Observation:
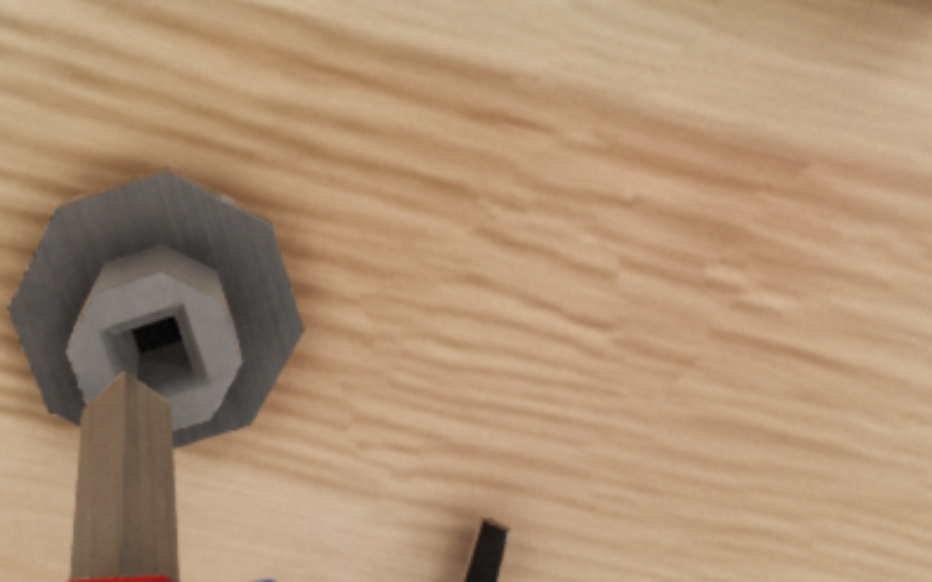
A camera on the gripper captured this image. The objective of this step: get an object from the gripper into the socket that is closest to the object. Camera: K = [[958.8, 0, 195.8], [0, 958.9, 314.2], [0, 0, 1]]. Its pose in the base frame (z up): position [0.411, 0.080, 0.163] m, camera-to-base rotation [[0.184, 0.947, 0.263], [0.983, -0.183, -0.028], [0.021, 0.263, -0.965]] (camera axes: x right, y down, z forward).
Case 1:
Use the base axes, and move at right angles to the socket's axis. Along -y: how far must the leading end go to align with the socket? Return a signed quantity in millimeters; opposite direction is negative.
-1.8
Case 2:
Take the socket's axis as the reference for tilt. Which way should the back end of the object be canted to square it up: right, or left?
It should be canted left.
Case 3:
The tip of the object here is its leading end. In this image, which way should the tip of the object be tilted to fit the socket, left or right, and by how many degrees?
Right, 4 degrees
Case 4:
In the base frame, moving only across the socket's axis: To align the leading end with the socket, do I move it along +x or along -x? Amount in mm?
+x, 4.3 mm
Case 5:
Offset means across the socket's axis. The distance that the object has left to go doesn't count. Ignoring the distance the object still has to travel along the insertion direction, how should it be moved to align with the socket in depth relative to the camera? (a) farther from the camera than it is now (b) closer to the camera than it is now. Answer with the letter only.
a
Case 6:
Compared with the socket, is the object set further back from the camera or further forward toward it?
Further forward
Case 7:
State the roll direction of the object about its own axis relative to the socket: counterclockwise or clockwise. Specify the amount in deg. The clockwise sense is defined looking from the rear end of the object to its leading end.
Counterclockwise, 29°
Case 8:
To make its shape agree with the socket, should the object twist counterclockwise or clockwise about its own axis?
Clockwise
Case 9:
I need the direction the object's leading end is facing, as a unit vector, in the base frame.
[-0.32, 0.03, -0.95]
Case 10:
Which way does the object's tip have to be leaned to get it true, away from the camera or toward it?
Away
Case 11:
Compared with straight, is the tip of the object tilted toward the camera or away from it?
The tip is tilted 18° toward the camera.
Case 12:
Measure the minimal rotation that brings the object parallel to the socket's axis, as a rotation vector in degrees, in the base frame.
[-2, -19, 0]
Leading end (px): (127, 398)
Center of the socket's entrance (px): (154, 357)
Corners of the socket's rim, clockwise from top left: (102, 332), (180, 307), (206, 381), (129, 405)
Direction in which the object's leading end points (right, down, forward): [-0.05, -0.56, 0.83]
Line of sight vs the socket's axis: 18°
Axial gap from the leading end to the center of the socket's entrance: 28.0 mm
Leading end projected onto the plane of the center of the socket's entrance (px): (136, 331)
